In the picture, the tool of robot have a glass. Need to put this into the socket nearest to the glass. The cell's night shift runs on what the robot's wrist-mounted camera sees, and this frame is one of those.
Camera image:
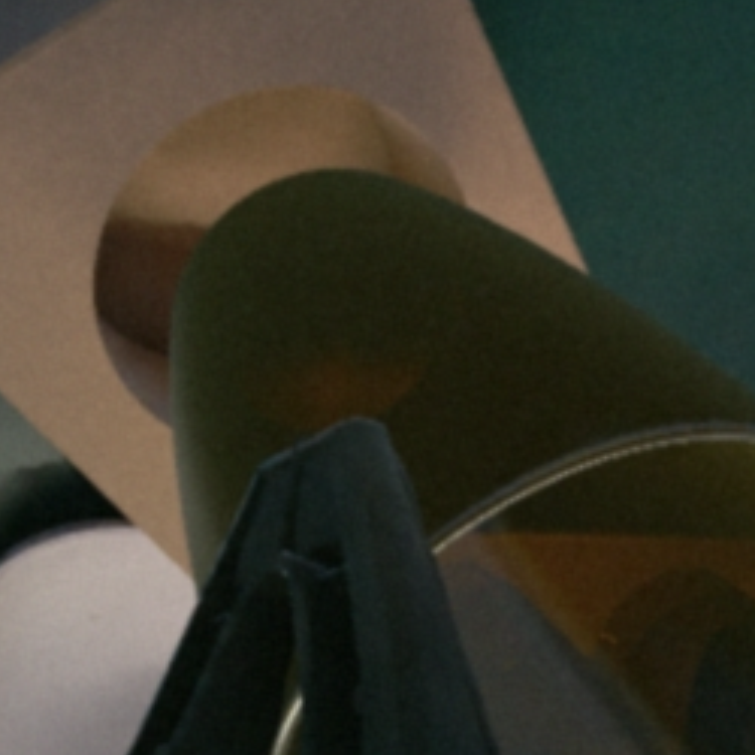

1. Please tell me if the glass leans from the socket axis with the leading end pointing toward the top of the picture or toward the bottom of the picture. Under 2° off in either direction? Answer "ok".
up

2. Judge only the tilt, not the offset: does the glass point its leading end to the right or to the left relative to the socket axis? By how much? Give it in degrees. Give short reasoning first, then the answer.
Leading end at [325, 311]
50 mm back along its center line: [435, 472]
If it were straight, that would be at [449, 453]
The difference has a component of 15.4 px to the left
At about 6.76 px/mm, that's 15.4 / 6.76 = 2.3 mm
Its tail end leans asin(2.3 / 50) = 3° that way, so its leading end points to the right
Answer: 3° right

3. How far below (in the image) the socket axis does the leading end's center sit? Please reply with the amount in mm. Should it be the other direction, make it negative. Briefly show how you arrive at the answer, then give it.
Leading end at [325, 311], socket at [298, 285]
Gap along the axis ≈ 6.7 mm
Pushed straight in, it lands at [312, 296]
Its miss has a component of 12.9 px toward the bottom of the picture
Scale that way ≈ 5.24 px/mm
Offset = 12.9 / 5.24 = 2.5 mm
Answer: 2.5
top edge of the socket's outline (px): [271, 87]
